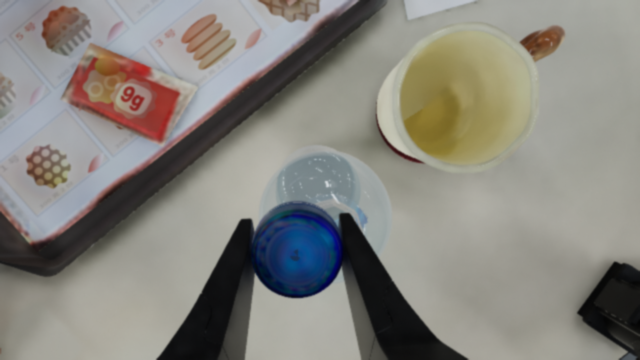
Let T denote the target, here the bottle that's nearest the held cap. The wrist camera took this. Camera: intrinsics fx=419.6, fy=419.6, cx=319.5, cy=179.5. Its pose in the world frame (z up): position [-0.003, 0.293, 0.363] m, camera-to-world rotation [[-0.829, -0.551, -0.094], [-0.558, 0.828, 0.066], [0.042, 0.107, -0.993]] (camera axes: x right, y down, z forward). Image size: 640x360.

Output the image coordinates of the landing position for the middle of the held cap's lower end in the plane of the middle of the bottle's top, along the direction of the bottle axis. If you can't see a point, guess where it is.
(297, 235)

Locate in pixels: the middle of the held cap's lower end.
(297, 242)

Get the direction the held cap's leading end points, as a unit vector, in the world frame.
[0.04, -0.03, -1.00]

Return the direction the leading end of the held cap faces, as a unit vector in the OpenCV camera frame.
[-0.06, -0.16, 0.99]

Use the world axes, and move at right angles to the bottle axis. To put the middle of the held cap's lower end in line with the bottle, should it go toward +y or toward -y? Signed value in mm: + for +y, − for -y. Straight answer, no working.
-7.0

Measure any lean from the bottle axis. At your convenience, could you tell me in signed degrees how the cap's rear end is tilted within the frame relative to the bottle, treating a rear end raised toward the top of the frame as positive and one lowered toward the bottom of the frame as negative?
-2.8°

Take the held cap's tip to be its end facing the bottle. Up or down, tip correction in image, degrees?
Down 2.8°

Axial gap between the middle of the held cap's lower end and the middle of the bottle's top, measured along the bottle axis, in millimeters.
Unclear when looking along the axis: roughly 9 to 27 mm. A look from the side would settle it.

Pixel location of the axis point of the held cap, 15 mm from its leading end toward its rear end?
(297, 255)

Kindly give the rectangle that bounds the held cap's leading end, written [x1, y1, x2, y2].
[254, 200, 340, 283]

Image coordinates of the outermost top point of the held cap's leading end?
(297, 200)

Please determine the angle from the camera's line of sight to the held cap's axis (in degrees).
17.4°

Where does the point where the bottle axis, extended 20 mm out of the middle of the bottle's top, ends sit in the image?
(334, 249)

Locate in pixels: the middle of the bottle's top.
(331, 236)

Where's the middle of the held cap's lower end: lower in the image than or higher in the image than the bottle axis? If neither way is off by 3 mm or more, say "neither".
neither

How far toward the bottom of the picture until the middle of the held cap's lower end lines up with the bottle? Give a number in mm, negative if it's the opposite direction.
0.6

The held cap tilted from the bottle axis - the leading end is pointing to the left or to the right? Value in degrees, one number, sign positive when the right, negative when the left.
-0.9

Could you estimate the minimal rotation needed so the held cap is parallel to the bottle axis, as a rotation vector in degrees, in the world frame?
[2, 2, 0]

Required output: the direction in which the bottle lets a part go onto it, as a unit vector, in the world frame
[0.00, 0.00, -1.00]

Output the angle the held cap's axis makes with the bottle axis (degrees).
3.0°
